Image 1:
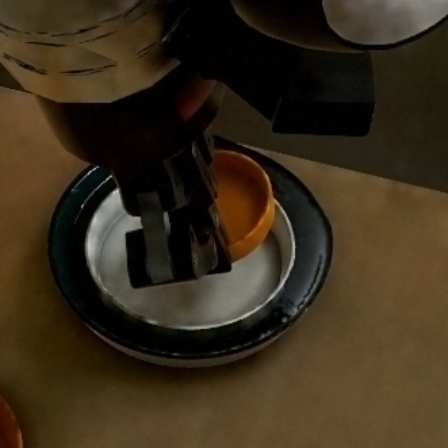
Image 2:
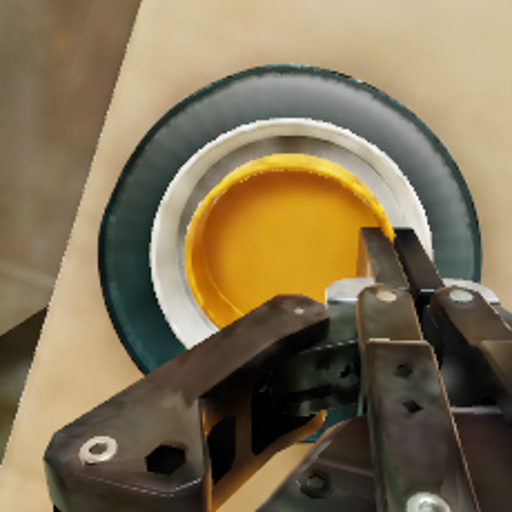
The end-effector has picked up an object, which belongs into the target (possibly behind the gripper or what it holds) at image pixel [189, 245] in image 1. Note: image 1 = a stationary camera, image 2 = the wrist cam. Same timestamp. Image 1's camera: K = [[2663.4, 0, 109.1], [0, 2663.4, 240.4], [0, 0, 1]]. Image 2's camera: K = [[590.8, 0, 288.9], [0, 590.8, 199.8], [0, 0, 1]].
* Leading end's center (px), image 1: x=210, y=218
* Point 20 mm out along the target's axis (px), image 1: x=190, y=218
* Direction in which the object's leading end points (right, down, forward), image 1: [0.23, 0.61, 0.76]
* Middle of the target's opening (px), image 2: x=288, y=260
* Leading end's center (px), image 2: x=292, y=248
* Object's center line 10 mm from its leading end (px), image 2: x=290, y=263
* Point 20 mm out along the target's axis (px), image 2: x=285, y=275
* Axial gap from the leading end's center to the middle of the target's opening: 23 mm
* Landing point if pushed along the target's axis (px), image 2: x=295, y=234
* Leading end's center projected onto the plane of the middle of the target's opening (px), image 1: x=210, y=249
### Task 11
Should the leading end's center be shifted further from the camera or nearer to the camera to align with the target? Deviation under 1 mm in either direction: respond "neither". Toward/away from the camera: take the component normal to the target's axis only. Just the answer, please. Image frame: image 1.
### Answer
Further
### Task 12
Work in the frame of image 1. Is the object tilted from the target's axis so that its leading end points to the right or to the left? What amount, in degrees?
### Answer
Right, 13 degrees
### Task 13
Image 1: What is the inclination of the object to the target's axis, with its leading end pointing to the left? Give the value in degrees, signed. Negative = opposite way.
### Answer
-13
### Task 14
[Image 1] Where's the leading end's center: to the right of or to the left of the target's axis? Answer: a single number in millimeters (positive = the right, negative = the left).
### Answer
9
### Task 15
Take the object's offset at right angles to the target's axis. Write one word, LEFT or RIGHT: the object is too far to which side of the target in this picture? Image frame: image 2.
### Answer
RIGHT
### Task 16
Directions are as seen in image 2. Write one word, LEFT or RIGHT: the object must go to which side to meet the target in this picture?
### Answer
LEFT
